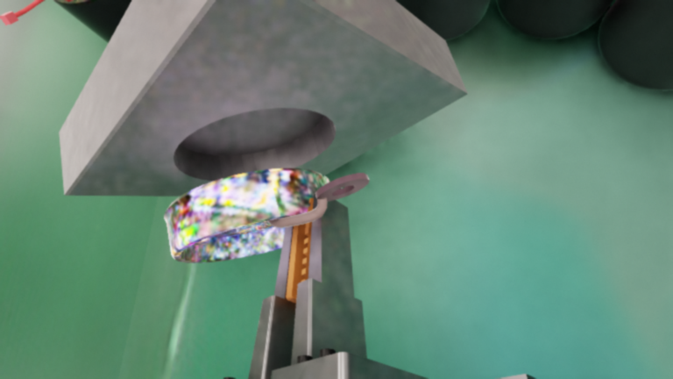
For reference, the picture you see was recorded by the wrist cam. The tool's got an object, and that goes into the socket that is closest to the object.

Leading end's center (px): (251, 198)
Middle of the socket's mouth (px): (259, 150)
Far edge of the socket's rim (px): (264, 177)
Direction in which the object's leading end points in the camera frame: [-0.26, -0.92, 0.27]
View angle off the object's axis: 72.3°
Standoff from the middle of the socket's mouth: 22.5 mm
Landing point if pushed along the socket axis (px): (241, 155)
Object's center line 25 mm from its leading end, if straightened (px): (263, 251)

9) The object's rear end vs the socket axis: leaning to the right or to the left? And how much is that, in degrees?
Left, 0.4°
